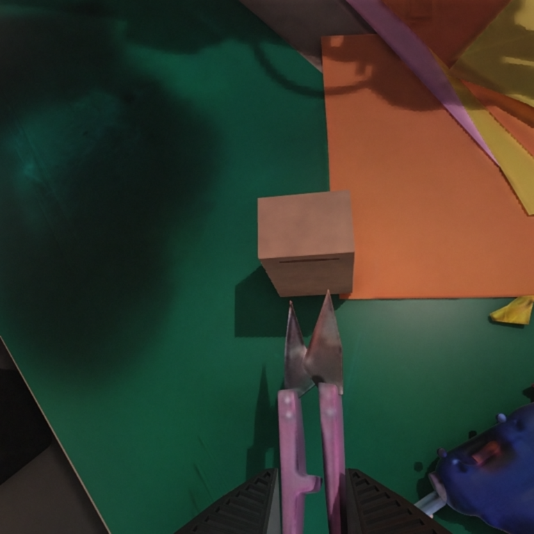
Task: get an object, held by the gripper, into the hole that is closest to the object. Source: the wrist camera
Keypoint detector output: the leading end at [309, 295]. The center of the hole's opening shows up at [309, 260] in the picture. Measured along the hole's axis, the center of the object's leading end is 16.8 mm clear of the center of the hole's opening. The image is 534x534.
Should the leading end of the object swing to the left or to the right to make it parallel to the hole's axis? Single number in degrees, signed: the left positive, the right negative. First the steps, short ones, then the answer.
Leading end at [309, 295]
50 mm back along its center line: [314, 407]
If it were straight, that would be at [314, 410]
The difference has a component of 0.5 px to the right
At about 2.48 px/mm, that's 0.5 / 2.48 = 0.2 mm
Its rear end leans asin(0.2 / 50) = 0° that way
So: 0
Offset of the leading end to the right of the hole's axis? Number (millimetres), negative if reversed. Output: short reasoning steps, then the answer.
Leading end at [309, 295], hole at [309, 260]
Gap along the axis ≈ 16.8 mm
Pushed straight in, it lands at [307, 260]
Its miss has a component of 1.3 px to the left
Scale that way ≈ 2.15 px/mm
Offset = 1.3 / 2.15 = 0.6 mm
So: -0.6
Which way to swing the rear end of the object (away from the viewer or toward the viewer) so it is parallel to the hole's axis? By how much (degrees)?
away, 13 deg
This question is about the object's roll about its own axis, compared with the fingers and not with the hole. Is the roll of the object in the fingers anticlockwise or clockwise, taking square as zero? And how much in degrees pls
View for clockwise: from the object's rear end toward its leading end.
anticlockwise, 28 deg
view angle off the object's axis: 62 deg
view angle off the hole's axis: 70 deg
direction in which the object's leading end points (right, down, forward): [0.01, -0.85, 0.53]
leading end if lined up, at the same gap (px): [310, 295]
